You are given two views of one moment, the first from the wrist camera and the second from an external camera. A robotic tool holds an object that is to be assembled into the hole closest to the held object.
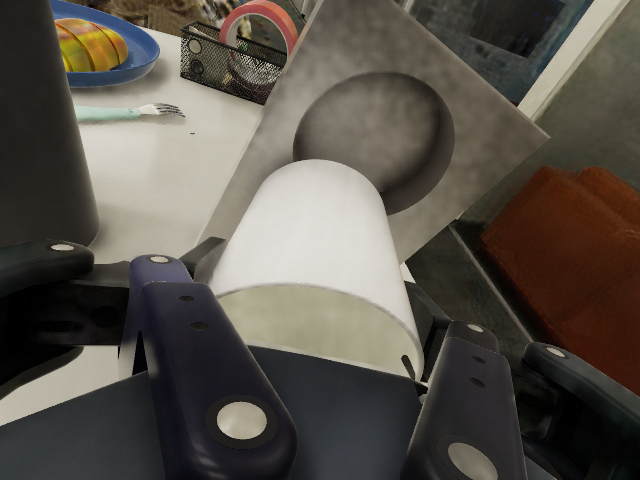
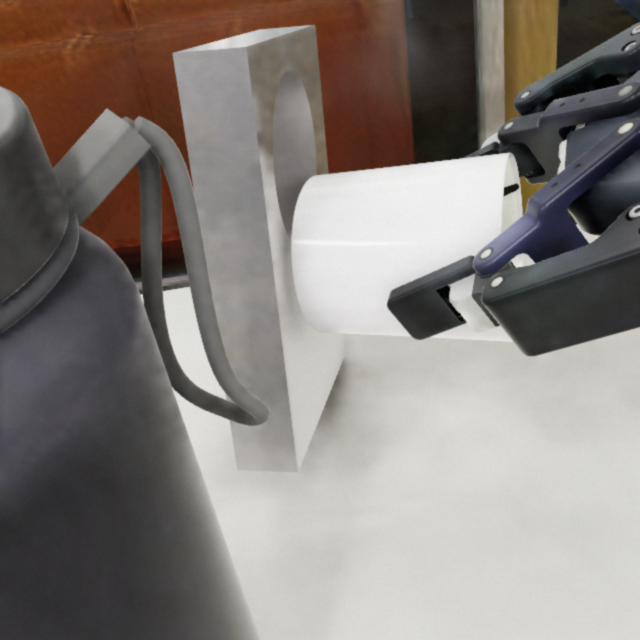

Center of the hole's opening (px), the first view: (372, 157)
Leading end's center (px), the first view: (318, 220)
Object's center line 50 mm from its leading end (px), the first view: (308, 295)
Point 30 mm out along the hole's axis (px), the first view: (382, 196)
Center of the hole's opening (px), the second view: (297, 159)
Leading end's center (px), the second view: (319, 254)
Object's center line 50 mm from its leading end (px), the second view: (437, 250)
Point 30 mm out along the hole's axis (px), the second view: (370, 156)
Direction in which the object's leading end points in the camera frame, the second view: [-0.94, 0.00, 0.34]
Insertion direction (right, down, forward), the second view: [-0.98, 0.00, 0.22]
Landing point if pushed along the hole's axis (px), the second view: (304, 254)
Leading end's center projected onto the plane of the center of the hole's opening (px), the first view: (318, 213)

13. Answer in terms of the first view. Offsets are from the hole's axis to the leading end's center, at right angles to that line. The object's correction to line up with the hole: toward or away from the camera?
Toward

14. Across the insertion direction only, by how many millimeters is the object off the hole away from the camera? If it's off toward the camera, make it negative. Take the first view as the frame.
+27.9 mm

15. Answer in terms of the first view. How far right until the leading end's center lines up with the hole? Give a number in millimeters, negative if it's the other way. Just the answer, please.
+28.0

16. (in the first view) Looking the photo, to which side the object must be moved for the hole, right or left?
Right

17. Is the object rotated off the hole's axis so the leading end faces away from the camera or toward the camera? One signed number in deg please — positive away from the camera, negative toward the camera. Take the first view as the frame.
+6.4

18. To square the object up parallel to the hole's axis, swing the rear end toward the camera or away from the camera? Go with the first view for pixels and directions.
Away

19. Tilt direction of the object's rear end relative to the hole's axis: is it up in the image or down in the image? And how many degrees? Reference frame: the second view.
Up, 0.9°
